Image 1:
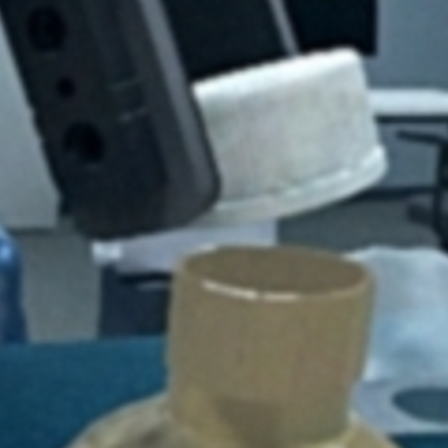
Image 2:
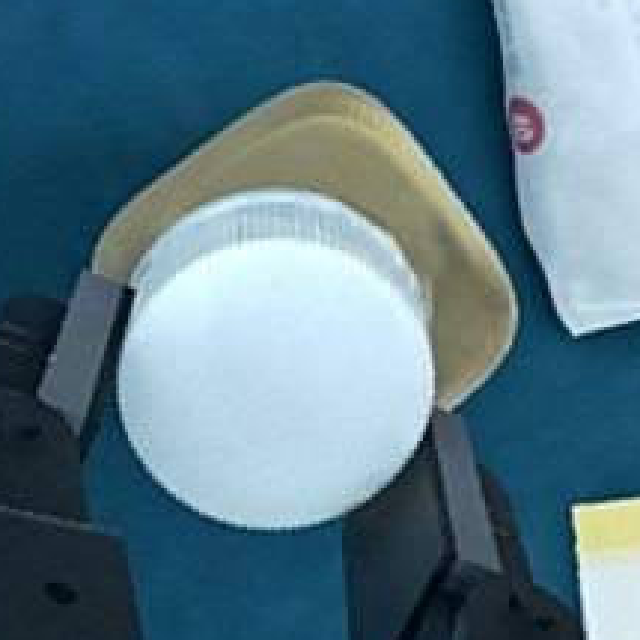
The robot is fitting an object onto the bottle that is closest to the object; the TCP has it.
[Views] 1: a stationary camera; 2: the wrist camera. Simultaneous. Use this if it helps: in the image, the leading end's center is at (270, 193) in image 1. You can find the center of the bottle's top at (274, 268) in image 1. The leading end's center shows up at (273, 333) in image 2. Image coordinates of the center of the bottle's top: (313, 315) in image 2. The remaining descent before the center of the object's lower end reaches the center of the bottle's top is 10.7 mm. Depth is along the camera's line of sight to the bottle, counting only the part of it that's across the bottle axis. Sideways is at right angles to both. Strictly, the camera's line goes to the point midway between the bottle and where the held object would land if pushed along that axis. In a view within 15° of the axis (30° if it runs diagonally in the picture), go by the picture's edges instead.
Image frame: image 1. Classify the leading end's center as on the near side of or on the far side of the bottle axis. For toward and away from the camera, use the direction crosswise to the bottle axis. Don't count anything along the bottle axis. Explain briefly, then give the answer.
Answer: Leading end at (270, 193), bottle at (274, 268)
Gap along the axis ≈ 10.7 mm
Pushed straight on, it lands at (265, 259)
Its miss has a component of 8.5 px to the far side
Scale that way ≈ 1.59 px/mm
Offset = 8.5 / 1.59 = 5.3 mm
Answer: far side

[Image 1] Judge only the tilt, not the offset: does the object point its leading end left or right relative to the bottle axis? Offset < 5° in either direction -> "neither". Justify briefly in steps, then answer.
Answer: Leading end at (270, 193)
10 mm back along its center line: (257, 131)
If it were straight, that would be at (274, 129)
The difference has a component of 16.8 px left
At about 6.26 px/mm, that's 16.8 / 6.26 = 2.7 mm
Its rear end leans asin(2.7 / 10) = 16° that way, so its leading end points right
Answer: right

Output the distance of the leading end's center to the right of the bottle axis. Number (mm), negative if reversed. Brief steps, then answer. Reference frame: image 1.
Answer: Leading end at (270, 193), bottle at (274, 268)
Gap along the axis ≈ 10.7 mm
Pushed straight on, it lands at (265, 259)
Its miss has a component of 9.8 px left
Scale that way ≈ 6.24 px/mm
Offset = 9.8 / 6.24 = 1.6 mm
Answer: -1.6
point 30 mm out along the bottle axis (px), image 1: (286, 70)
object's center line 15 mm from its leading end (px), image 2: (275, 380)
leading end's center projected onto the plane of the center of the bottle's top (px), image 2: (273, 325)
